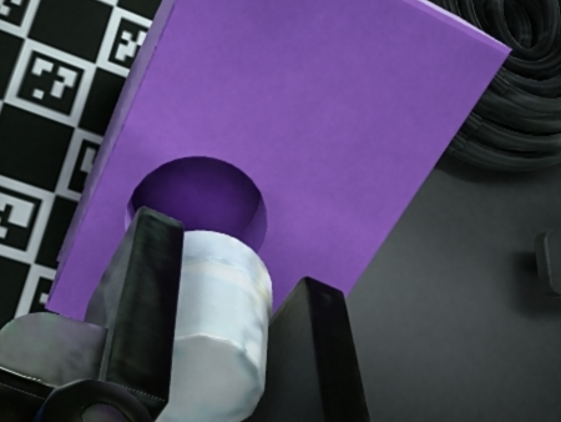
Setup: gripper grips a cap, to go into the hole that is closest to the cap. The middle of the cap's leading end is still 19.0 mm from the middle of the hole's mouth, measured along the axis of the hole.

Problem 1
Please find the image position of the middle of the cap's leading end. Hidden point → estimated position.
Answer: (198, 293)

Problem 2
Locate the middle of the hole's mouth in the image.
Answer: (196, 224)

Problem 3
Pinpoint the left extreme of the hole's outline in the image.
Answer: (123, 225)

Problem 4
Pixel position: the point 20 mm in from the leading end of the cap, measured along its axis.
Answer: (197, 370)

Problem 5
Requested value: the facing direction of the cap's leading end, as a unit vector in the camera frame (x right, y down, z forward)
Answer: [0.00, -0.51, 0.86]

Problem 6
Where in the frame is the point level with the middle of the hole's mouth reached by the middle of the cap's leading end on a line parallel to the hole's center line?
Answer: (197, 240)

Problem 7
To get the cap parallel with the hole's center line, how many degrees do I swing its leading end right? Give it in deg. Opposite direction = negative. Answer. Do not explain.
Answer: -1

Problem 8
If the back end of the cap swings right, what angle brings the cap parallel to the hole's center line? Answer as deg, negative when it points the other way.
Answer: 1

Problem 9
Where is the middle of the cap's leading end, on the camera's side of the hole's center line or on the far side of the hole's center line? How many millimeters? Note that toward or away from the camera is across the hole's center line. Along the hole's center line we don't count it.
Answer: far side, 3.5 mm

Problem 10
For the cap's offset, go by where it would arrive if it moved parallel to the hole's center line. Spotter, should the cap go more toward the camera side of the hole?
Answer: Yes
